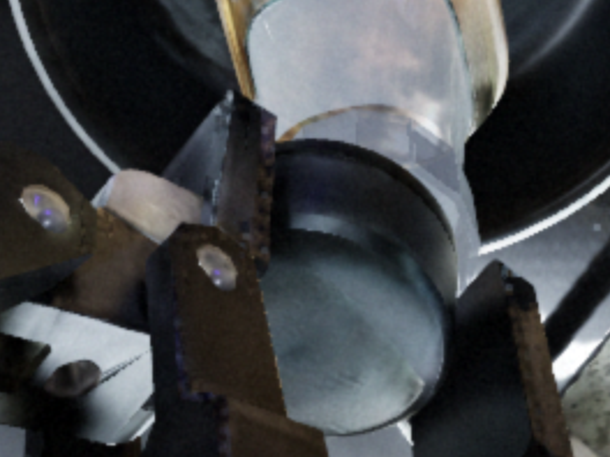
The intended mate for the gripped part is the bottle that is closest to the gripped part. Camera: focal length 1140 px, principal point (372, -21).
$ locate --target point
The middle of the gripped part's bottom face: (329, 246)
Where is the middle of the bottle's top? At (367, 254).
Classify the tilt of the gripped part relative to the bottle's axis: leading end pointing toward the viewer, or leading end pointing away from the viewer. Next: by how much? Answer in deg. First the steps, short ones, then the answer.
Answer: If it were straight, the gripped part would be seen about 34° from end-on
It's seen about 40° from end-on
Its back end leans 40 - 34 = 6° away from the viewer, so its leading end points toward the viewer
Answer: 6° toward

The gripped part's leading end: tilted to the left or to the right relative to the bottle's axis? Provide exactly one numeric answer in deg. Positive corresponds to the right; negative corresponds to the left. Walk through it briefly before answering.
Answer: Leading end at (329, 246)
10 mm back along its center line: (321, 293)
If it were straight, that would be at (327, 287)
The difference has a component of 6.2 px to the left
At about 7.17 px/mm, that's 6.2 / 7.17 = 0.9 mm
Its back end leans asin(0.9 / 10) = 5° that way, so its leading end points to the right
Answer: 5

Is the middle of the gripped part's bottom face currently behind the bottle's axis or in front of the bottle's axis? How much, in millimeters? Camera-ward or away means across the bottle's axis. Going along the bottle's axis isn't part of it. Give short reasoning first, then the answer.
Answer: Leading end at (329, 246), bottle at (367, 254)
Gap along the axis ≈ 5.0 mm
Pushed straight on, it lands at (330, 228)
Its miss has a component of 25.4 px toward the viewer
Scale that way ≈ 5.63 px/mm
Offset = 25.4 / 5.63 = 4.5 mm
Answer: 4.5 mm in front

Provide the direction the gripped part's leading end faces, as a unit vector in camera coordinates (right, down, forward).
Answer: [0.08, -0.44, 0.89]
